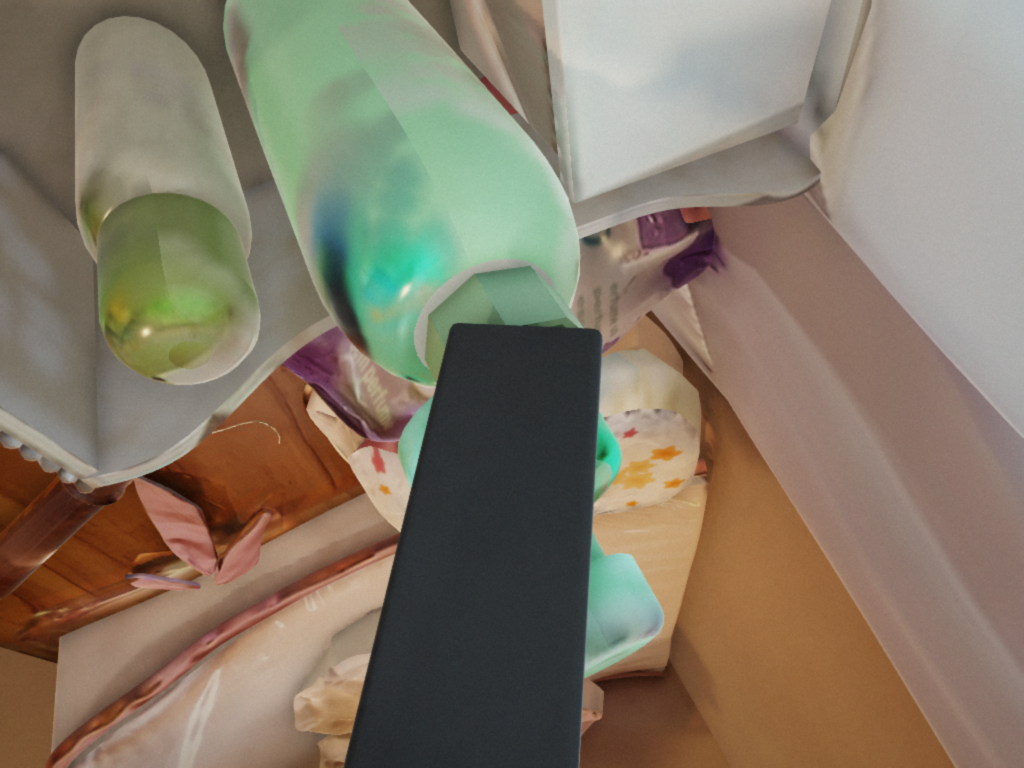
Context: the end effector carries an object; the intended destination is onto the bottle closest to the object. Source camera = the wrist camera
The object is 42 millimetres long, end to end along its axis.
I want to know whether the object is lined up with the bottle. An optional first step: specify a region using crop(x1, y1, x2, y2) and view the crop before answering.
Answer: crop(260, 210, 740, 690)
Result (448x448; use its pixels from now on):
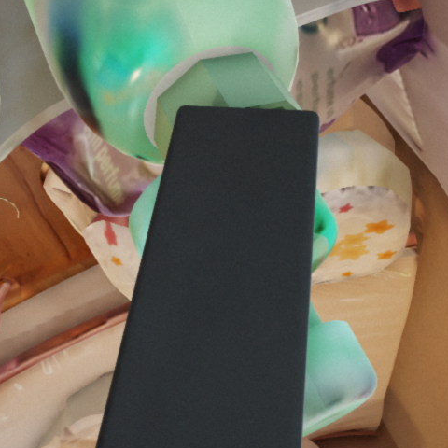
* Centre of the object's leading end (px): [214, 196]
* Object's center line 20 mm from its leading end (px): [261, 290]
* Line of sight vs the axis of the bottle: 55 degrees
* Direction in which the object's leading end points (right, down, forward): [-0.41, -0.75, 0.51]
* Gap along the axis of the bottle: 3.8 mm
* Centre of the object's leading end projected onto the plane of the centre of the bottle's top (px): [207, 181]
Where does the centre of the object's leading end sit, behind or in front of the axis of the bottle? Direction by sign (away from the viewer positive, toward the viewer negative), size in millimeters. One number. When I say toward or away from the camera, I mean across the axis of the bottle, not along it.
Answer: 0.6
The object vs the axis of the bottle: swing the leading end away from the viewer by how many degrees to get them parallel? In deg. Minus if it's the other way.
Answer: 5
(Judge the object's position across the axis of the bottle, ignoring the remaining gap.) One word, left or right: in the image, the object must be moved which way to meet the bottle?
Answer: right
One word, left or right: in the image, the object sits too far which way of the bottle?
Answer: left
